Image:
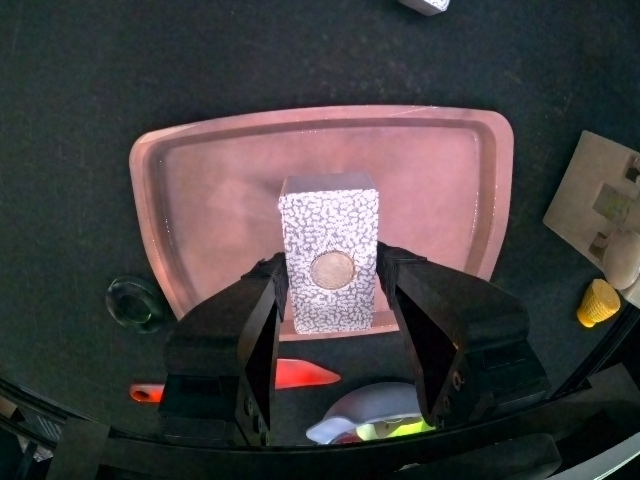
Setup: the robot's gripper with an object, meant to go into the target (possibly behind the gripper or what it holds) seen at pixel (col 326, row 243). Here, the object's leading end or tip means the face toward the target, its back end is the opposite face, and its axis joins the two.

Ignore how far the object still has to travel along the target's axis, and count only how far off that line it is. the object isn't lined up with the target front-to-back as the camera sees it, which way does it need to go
back, away from the camera
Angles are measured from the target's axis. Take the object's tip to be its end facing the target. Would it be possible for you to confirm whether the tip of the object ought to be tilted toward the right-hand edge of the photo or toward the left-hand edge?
It ought to be tilted toward the left-hand edge.
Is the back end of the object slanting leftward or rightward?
It slants leftward.
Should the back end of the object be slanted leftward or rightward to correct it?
It should be slanted rightward.
